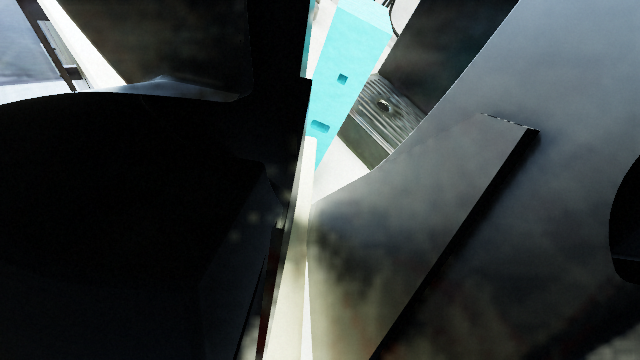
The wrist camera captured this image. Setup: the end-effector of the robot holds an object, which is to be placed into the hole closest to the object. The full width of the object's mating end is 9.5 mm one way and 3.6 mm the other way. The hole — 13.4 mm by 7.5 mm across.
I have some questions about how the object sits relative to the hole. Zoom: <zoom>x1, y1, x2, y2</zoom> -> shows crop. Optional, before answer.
<zoom>260, 90, 360, 190</zoom>
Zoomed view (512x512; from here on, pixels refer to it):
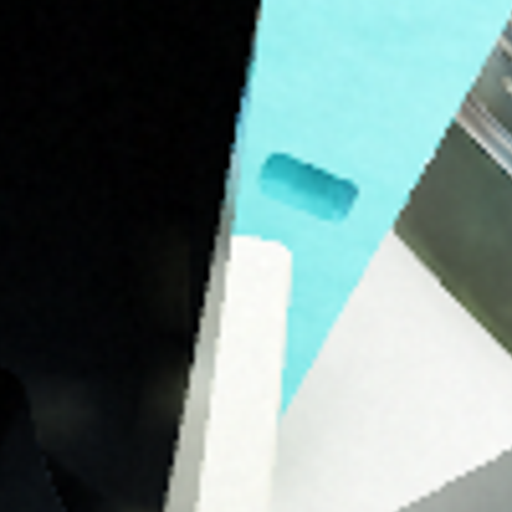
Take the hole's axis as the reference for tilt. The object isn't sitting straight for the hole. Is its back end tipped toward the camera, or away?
Away
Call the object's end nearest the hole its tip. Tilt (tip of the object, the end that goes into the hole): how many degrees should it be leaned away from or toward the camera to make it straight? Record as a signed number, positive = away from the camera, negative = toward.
2°
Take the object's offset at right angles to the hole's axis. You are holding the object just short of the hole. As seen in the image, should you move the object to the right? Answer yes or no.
Yes
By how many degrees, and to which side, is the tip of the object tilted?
6° to the left
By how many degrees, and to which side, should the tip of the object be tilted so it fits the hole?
6° to the right
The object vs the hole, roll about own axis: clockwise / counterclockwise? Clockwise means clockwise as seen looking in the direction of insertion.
counterclockwise
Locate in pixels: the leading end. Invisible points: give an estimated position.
(255, 245)
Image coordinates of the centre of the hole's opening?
(307, 188)
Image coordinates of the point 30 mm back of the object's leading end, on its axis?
(234, 430)
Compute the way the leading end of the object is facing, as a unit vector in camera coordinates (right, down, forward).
[0.05, -0.80, 0.60]
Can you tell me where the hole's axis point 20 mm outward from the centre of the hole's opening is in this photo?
(283, 285)
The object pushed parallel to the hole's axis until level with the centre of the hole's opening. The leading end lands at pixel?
(272, 185)
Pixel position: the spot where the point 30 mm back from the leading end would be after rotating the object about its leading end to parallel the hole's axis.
(207, 417)
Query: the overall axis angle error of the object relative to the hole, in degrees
6 deg
